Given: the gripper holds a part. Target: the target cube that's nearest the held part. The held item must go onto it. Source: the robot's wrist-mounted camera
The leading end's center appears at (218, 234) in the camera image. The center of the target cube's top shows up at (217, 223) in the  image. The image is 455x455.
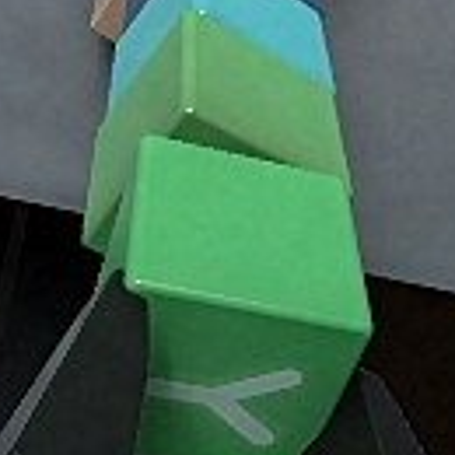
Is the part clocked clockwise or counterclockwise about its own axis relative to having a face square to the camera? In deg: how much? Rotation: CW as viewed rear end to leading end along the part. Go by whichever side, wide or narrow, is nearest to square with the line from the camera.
Clockwise, 16°
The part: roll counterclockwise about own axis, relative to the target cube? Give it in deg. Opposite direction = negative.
18
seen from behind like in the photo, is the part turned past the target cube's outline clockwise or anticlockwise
anticlockwise
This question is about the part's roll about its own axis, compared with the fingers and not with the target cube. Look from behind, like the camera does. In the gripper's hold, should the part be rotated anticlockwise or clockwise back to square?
It should be rotated clockwise by 15 degrees.
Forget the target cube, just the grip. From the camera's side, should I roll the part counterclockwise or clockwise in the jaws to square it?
clockwise
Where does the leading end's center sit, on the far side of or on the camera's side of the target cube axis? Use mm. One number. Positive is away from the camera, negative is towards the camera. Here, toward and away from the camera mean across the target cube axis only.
0
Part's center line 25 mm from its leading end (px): (219, 367)
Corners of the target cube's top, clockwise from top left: (185, 104), (360, 198), (244, 324), (75, 247)
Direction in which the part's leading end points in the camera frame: [-0.06, -0.55, 0.83]
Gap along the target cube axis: 2 mm
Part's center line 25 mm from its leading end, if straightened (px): (221, 368)
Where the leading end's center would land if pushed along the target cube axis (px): (217, 225)
